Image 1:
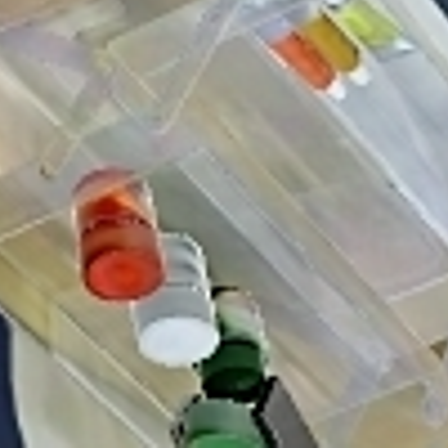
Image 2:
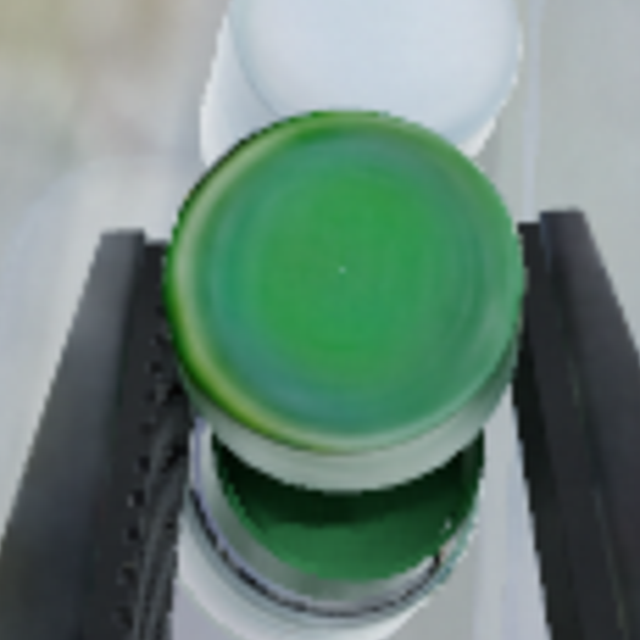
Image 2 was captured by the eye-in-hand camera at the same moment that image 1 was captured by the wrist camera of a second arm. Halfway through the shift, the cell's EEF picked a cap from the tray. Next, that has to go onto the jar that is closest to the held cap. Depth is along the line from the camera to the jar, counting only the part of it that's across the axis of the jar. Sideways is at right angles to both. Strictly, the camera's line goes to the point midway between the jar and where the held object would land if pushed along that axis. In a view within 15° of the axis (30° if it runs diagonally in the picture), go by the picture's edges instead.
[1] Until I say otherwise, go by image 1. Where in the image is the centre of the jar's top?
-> x=235, y=386

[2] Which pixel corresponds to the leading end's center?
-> x=227, y=418

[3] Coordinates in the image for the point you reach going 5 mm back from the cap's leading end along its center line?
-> x=228, y=433

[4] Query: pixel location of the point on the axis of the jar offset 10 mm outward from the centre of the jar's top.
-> x=241, y=414

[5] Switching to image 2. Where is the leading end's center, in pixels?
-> x=346, y=315

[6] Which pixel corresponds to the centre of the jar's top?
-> x=349, y=436

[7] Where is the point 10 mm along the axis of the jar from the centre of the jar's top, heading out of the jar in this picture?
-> x=367, y=407

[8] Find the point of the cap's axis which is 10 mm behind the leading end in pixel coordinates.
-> x=342, y=276

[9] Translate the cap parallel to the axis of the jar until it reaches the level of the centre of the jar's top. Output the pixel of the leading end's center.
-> x=322, y=358

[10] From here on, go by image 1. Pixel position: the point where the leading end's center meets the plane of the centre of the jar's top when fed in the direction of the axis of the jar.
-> x=219, y=380

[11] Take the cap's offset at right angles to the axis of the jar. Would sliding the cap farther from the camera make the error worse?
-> No

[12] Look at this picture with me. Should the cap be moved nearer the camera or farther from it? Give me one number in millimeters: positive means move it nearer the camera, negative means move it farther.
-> -6 mm

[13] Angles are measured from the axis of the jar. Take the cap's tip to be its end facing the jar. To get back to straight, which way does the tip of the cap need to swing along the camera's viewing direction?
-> Away from the camera

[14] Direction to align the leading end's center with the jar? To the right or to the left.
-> right

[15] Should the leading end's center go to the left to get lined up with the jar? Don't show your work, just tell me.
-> no

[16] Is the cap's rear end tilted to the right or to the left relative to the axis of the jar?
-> left

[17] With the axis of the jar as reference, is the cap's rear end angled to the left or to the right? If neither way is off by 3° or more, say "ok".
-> left

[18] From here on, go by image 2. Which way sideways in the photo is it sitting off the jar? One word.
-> left

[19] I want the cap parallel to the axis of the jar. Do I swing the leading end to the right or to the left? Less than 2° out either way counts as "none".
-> left

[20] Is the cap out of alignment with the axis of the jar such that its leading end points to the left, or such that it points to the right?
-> right
